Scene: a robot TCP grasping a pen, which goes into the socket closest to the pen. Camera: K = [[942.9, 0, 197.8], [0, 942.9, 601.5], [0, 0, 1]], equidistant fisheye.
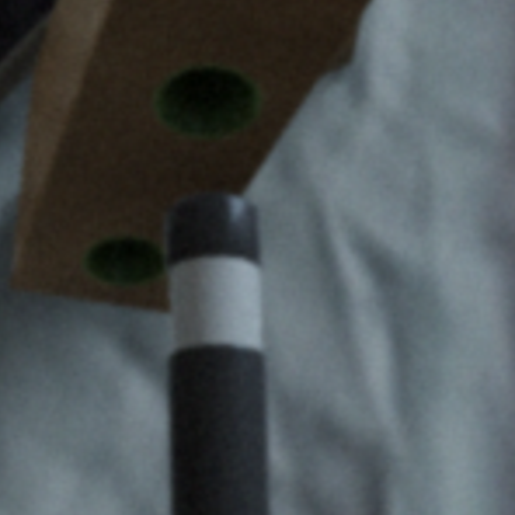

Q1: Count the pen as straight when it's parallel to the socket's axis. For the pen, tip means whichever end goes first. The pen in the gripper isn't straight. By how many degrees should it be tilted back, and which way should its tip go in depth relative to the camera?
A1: 16°, tip away from the camera
